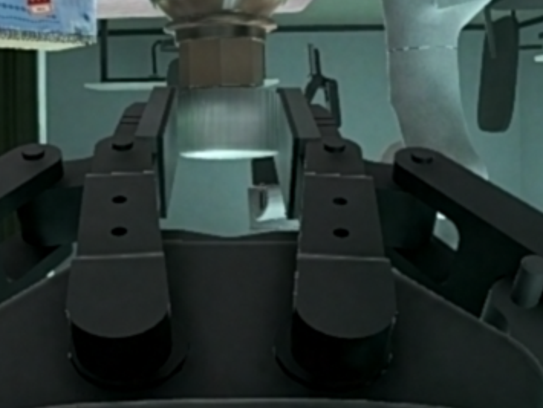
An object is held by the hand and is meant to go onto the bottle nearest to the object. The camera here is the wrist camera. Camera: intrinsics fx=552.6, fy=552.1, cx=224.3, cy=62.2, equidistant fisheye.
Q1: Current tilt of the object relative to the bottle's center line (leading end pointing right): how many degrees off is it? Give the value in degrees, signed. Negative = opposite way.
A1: 1
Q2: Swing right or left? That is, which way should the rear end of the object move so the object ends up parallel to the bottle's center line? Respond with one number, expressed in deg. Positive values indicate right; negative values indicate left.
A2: 1
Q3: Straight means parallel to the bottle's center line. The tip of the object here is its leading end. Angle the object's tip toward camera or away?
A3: toward
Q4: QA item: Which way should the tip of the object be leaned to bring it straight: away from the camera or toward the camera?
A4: The tip should be leaned 9° toward the camera.
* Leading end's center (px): (228,96)
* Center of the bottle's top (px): (222,87)
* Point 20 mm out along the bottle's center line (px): (224,158)
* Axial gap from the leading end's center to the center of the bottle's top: 3 mm
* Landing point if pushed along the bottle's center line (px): (228,87)
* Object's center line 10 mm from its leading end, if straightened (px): (229,132)
